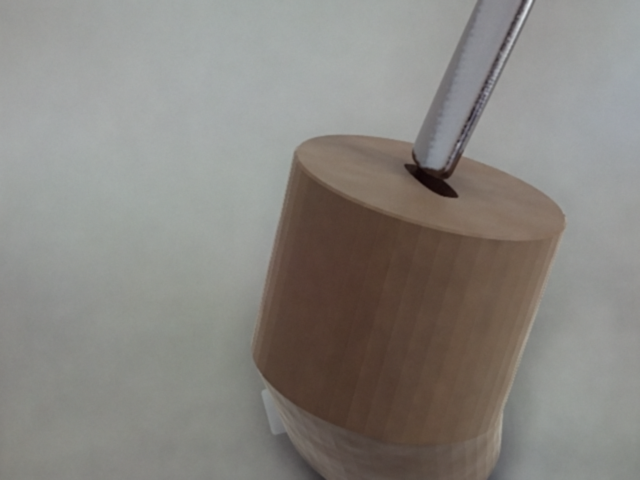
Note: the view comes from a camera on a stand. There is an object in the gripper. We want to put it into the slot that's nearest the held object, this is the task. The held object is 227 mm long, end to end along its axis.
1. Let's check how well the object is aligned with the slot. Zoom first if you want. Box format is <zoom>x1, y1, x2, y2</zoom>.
<zoom>320, 0, 640, 320</zoom>
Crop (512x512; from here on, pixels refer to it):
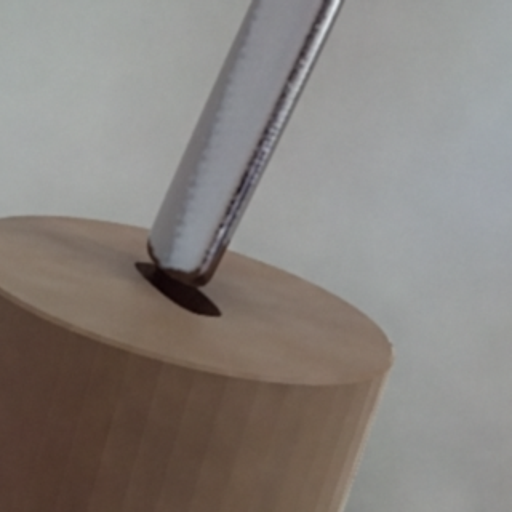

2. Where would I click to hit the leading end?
(172,271)

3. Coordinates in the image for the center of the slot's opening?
(176,288)

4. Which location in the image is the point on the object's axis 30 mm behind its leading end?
(259,80)

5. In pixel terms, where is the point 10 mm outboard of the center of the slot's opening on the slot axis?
(194,223)

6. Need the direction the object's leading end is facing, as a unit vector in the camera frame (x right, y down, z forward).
[-0.38, 0.88, 0.29]

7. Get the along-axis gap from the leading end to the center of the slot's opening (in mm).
1.5 mm

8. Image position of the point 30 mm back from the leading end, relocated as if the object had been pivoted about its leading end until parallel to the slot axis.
(227,71)

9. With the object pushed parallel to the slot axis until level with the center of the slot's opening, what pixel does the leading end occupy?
(169,281)

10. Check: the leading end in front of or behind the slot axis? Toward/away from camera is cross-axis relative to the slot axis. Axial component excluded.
Behind

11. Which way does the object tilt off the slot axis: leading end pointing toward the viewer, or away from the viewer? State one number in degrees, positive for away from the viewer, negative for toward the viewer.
-5

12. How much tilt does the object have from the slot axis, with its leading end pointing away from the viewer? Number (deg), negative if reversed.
-5
